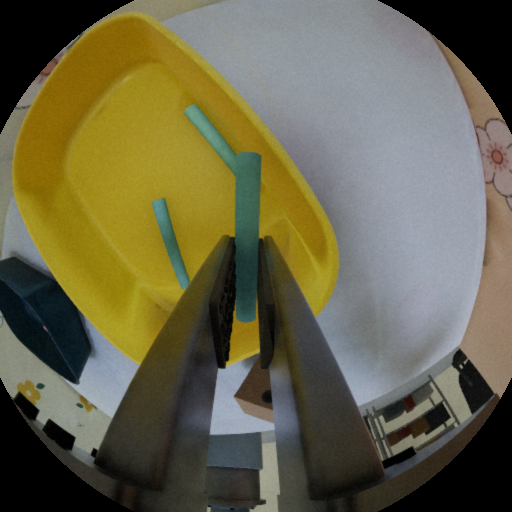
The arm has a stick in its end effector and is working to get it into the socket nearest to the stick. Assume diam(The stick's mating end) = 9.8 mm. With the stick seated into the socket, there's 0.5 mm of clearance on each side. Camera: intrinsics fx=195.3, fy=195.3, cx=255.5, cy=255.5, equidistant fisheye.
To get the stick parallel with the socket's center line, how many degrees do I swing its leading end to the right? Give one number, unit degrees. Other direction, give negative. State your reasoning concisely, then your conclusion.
Leading end at (245, 318)
50 mm back along its center line: (247, 207)
If it were straight, that would be at (217, 211)
The difference has a component of 32.1 px to the right
At about 2.54 px/mm, that's 32.1 / 2.54 = 12.6 mm
Its rear end leans asin(12.6 / 50) = 15° that way, so its leading end points to the left
Answer: 15

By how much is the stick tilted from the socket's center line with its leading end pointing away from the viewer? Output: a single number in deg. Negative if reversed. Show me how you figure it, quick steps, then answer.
If it were straight, the stick would be seen about 52° from end-on
It's seen about 61° from end-on
Its rear end leans 61 - 52 = 9° away from the viewer, so its leading end points toward the viewer
Answer: -9

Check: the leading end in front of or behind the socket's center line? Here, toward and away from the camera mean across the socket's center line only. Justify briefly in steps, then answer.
Leading end at (245, 318), socket at (269, 396)
Gap along the axis ≈ 90.8 mm
Pushed straight in, it lands at (272, 401)
Its miss has a component of 5.3 px toward the viewer
Scale that way ≈ 1.05 px/mm
Offset = 5.3 / 1.05 = 5.0 mm
Answer: In front
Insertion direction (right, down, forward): [0.19, 0.91, 0.36]
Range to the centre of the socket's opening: 16.8 cm
